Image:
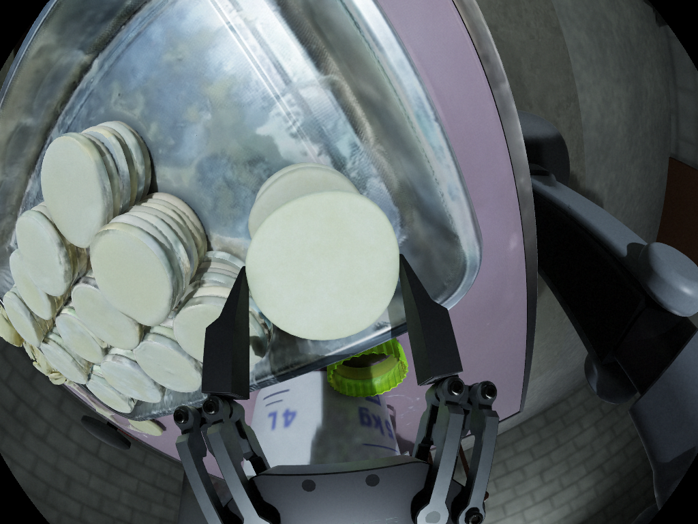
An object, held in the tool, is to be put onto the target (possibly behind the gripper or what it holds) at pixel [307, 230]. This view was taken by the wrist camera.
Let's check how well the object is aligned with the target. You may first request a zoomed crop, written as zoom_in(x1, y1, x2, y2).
zoom_in(210, 120, 500, 410)
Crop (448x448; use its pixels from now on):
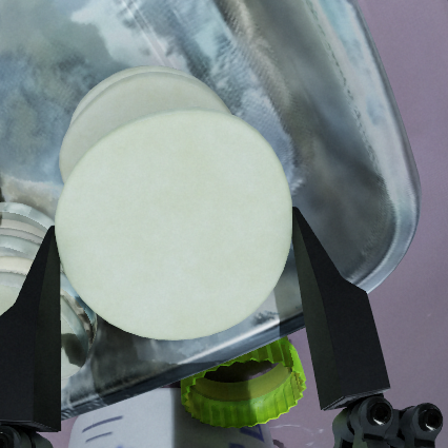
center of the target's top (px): [150, 170]
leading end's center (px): [176, 226]
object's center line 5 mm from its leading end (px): [176, 231]
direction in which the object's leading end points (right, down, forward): [-0.09, -0.32, 0.94]
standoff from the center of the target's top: 41.1 mm
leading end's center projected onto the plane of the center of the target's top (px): [174, 170]
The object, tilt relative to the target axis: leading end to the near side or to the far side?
far side
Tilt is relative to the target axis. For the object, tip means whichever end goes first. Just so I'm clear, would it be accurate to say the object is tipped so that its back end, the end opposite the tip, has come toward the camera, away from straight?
Yes
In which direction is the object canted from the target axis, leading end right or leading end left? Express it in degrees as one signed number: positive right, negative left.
1
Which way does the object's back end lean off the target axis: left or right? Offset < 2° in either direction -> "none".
none
